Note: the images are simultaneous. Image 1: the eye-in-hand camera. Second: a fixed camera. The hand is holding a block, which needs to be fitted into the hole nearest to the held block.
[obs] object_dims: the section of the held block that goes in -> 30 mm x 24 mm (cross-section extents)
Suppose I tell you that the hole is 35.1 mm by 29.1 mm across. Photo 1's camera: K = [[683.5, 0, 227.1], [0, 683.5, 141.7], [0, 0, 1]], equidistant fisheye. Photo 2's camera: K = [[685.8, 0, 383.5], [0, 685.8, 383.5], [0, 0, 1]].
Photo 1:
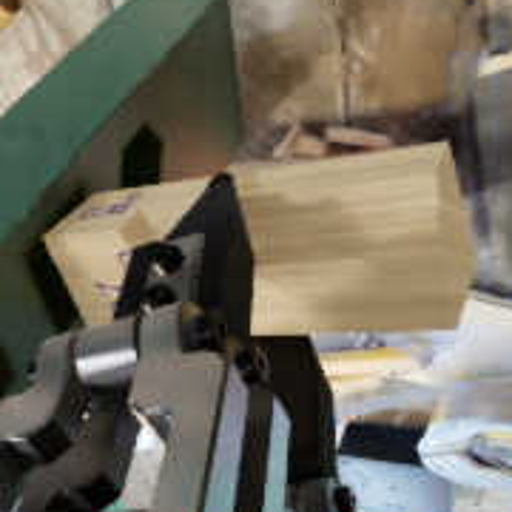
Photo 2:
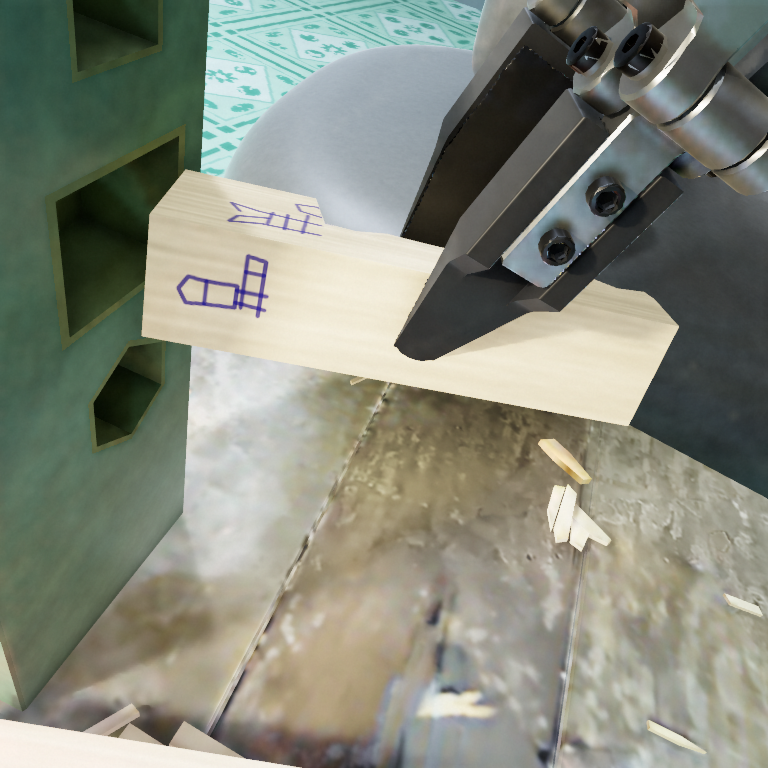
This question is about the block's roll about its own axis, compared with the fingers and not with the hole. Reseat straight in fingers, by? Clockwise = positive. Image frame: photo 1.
-11.4°
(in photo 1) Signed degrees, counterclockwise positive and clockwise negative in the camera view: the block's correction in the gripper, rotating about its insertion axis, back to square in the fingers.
11.4°
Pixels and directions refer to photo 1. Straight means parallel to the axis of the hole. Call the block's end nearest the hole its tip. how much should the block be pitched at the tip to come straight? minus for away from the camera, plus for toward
+16.6°
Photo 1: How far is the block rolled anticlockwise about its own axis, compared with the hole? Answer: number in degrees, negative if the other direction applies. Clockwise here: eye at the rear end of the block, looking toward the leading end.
-11.7
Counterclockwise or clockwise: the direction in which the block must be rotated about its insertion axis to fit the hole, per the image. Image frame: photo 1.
counterclockwise
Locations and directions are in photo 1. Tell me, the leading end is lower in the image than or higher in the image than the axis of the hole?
higher
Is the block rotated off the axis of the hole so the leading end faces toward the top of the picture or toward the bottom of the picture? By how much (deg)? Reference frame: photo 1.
down, 12.7°
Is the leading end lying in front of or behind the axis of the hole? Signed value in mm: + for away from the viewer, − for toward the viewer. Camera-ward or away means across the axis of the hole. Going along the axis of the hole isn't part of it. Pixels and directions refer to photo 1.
-1.1
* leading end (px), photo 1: (92, 261)
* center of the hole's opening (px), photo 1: (70, 263)
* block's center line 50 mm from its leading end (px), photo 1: (244, 252)
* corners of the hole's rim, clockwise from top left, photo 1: (81, 184), (109, 269), (61, 338), (23, 256)
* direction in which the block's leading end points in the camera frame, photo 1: [-0.83, 0.15, 0.54]
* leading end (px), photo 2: (164, 248)
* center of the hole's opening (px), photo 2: (125, 234)
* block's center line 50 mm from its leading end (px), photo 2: (408, 298)
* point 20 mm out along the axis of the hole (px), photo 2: (215, 272)
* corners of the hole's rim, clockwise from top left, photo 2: (55, 201), (179, 135), (175, 257), (69, 337)
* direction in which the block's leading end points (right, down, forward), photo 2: [-0.97, -0.18, -0.16]
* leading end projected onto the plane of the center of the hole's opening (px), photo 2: (132, 234)
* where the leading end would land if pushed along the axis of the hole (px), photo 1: (70, 255)
